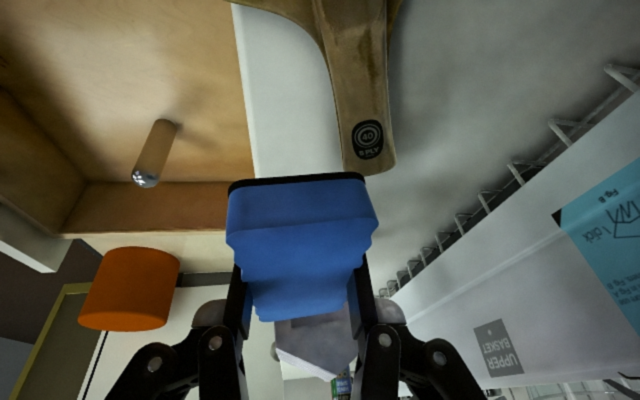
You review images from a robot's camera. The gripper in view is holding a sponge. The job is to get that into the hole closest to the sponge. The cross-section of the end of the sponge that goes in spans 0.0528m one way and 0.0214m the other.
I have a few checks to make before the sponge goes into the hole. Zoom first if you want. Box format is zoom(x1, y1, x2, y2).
zoom(210, 180, 430, 400)
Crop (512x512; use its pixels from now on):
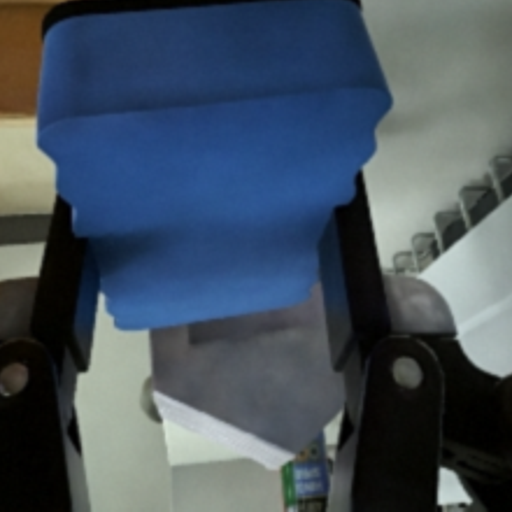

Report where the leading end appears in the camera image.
(211, 279)

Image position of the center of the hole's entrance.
(268, 295)

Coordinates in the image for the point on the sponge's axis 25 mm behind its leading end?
(212, 246)

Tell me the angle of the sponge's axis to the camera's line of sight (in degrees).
18°

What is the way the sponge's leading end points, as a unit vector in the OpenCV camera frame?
[-0.06, 0.62, 0.78]

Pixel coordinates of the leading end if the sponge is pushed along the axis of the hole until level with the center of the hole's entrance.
(209, 308)

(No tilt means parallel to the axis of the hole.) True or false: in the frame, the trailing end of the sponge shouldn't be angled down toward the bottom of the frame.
False

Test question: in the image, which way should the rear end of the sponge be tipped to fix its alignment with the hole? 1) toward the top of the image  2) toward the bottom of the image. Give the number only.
2

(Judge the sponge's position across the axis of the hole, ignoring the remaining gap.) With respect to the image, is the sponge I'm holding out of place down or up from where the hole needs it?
down

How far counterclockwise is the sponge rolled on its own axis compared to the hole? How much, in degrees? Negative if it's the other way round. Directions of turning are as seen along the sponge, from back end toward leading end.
0
